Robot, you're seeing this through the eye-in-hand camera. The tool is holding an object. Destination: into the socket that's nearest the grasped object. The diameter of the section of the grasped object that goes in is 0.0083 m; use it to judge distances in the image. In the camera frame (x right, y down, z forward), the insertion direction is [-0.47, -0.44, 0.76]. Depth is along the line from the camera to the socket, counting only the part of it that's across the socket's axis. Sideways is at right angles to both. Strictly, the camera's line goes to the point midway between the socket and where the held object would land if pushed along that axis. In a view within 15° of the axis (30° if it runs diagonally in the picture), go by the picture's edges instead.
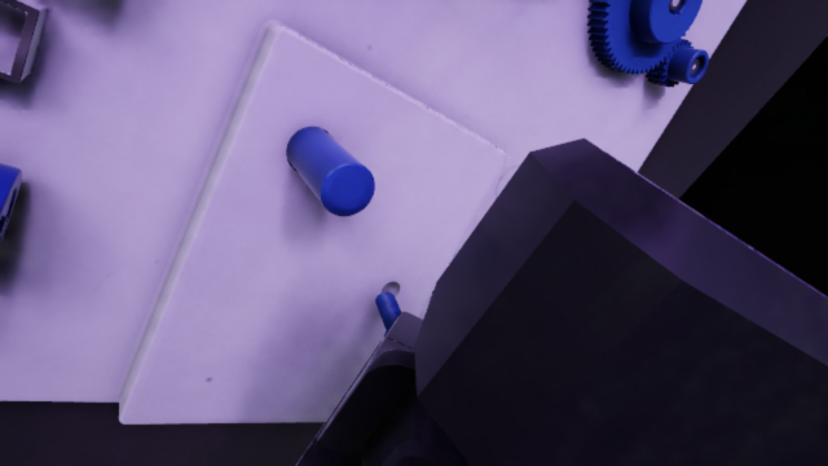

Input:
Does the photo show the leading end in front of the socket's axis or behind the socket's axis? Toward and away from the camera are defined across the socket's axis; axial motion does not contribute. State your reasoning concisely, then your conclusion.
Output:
Leading end at (384, 298), socket at (390, 290)
Gap along the axis ≈ 7.0 mm
Pushed straight in, it lands at (378, 289)
Its miss has a component of 8.8 px toward the viewer
Scale that way ≈ 1.7 px/mm
Offset = 8.8 / 1.7 = 5.2 mm
=> In front

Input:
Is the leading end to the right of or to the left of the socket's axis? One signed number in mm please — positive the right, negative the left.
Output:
-4.1

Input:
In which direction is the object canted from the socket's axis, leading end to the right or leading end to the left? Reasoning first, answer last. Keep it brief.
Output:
Leading end at (384, 298)
10 mm back along its center line: (392, 315)
If it were straight, that would be at (395, 312)
The difference has a component of 4.1 px to the left
At about 2.54 px/mm, that's 4.1 / 2.54 = 1.6 mm
Its back end leans asin(1.6 / 10) = 9° that way, so its leading end points to the right
=> Right

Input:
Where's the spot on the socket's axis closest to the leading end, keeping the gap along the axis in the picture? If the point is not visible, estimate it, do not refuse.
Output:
(398, 299)
